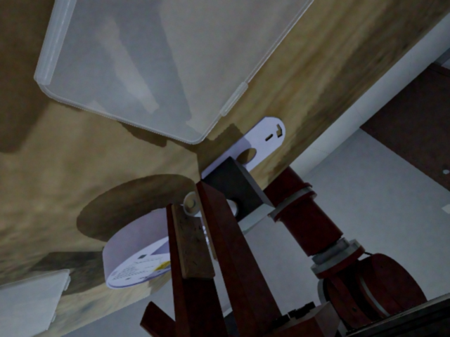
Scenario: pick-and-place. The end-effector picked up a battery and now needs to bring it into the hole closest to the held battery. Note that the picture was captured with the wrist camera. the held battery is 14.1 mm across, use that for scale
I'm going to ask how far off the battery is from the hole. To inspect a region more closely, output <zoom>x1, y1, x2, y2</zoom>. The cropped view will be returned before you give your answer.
<zoom>190, 170, 290, 270</zoom>
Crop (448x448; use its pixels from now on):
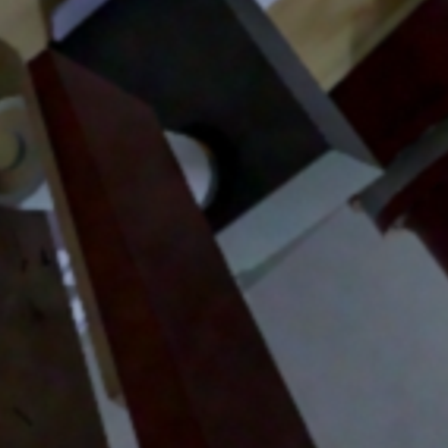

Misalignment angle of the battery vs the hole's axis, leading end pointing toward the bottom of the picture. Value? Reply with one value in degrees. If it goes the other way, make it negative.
-2

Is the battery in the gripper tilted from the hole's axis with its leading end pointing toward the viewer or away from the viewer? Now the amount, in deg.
1 deg toward

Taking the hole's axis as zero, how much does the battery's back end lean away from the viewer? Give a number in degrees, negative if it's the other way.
+1

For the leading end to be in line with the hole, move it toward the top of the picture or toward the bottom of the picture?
Up

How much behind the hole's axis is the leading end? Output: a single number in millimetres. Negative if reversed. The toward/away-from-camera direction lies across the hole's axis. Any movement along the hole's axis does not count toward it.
0

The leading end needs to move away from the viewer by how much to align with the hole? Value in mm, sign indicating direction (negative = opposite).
0
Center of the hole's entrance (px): (198, 163)
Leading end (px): (183, 176)
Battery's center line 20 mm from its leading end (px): (124, 167)
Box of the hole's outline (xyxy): [161, 122, 236, 206]
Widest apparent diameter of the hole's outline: 84 px
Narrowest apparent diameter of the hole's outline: 75 px
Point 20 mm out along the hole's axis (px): (146, 150)
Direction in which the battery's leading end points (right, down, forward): [0.48, 0.26, 0.84]
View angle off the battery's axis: 27 deg
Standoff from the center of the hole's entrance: 4 mm
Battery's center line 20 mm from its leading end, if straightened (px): (128, 164)
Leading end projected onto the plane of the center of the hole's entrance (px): (193, 178)
